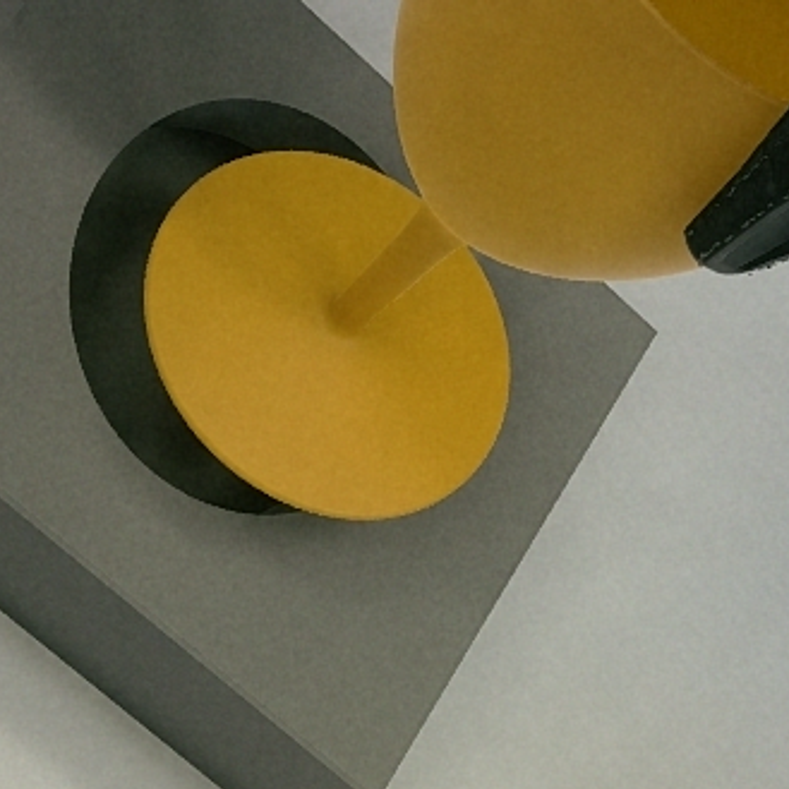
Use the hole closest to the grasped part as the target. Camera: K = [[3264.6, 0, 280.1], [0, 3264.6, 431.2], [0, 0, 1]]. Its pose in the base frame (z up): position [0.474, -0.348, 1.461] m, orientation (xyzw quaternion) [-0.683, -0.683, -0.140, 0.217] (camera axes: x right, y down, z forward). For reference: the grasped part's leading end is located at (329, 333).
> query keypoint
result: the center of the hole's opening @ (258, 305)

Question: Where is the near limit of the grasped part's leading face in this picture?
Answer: (159, 379)
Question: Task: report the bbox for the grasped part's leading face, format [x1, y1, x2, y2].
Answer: [142, 154, 506, 520]
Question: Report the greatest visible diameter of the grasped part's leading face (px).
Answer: 402
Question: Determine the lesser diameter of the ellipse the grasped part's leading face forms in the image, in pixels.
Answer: 325
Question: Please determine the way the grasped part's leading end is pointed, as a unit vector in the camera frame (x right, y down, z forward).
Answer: [-0.41, 0.38, 0.83]
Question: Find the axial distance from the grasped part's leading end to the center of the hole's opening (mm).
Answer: 14.3
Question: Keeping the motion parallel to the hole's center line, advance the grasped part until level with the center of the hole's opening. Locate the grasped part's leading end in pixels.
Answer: (291, 343)
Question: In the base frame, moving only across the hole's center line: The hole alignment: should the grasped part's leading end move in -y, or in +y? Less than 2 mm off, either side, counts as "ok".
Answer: -y
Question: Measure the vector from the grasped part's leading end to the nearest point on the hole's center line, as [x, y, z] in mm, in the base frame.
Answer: [-7.0, -6.9, 0.0]
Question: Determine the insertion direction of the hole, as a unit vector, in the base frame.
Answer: [0.00, 0.00, -1.00]
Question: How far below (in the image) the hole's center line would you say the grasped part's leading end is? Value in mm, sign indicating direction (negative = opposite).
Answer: +8.6
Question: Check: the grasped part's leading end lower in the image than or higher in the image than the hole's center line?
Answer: lower
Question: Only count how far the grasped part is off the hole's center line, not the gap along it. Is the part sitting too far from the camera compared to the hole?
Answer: Yes
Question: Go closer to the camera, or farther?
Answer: Closer.
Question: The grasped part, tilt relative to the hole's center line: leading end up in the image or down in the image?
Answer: down
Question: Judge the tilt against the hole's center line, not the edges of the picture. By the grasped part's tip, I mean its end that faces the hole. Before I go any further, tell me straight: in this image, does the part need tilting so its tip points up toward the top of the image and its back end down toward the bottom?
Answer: Yes
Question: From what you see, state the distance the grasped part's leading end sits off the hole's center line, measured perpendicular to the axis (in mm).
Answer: 9.8
